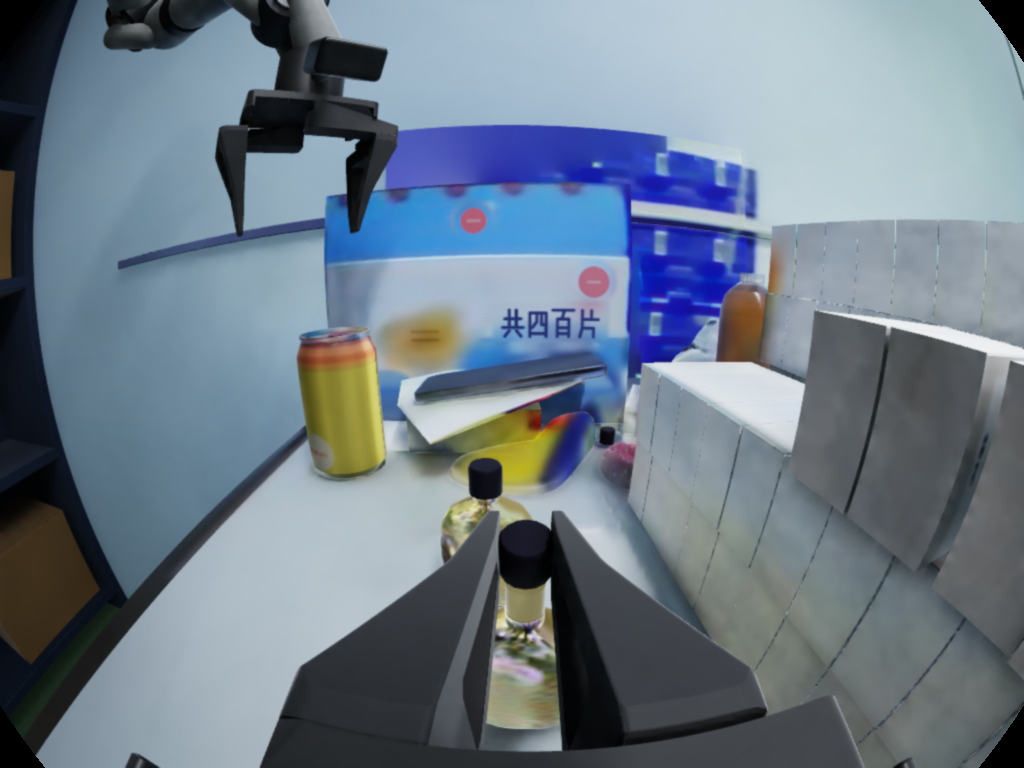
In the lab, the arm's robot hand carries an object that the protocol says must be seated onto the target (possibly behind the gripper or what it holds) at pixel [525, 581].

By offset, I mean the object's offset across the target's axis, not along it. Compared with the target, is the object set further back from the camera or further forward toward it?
Further back
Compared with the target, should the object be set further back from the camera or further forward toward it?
Further forward
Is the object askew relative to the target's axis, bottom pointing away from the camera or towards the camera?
Away
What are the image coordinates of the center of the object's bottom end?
(525, 569)
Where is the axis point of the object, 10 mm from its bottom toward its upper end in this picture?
(526, 546)
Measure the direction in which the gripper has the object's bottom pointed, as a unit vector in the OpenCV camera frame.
[0.01, 0.89, 0.45]
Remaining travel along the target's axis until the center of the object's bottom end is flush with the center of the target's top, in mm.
3.2 mm
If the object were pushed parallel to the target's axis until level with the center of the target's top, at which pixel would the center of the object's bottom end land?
(525, 577)
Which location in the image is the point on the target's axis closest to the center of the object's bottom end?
(525, 573)
